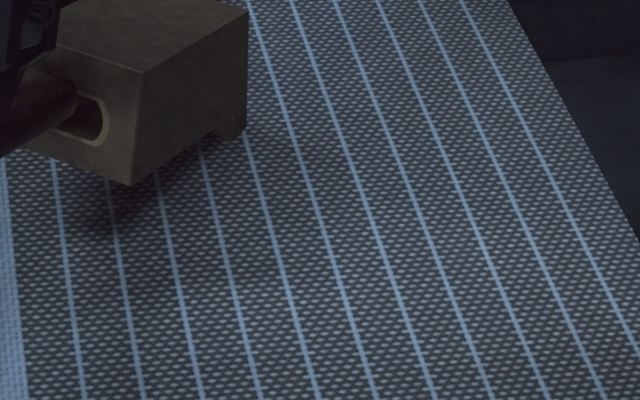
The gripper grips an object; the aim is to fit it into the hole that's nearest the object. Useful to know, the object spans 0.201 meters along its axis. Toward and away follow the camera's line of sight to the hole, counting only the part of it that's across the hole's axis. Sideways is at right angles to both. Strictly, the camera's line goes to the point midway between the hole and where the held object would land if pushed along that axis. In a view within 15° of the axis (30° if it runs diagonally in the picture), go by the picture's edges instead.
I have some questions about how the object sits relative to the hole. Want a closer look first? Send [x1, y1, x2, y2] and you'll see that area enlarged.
[0, 0, 200, 200]
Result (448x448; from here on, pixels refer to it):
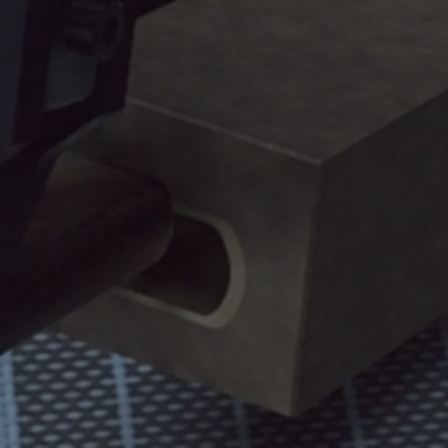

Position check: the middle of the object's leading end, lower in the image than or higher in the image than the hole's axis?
Higher

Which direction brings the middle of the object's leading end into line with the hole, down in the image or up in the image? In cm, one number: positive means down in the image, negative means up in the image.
0.71

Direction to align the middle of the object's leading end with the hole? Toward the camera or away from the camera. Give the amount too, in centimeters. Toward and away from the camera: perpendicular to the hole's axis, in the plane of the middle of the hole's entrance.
Toward, 0.12 cm

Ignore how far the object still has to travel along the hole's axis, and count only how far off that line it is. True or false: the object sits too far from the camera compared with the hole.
True

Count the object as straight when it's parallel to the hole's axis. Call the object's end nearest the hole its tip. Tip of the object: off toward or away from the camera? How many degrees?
Away, 5.6°

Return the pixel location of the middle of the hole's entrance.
(152, 251)

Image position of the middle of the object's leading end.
(106, 198)

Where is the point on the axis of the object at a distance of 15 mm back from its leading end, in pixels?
(35, 239)

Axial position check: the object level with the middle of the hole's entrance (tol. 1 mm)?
Yes

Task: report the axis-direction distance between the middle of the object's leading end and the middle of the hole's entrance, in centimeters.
0.08 cm

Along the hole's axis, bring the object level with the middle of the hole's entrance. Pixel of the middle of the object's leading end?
(110, 196)

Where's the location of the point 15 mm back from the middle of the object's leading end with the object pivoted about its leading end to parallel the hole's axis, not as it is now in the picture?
(24, 243)
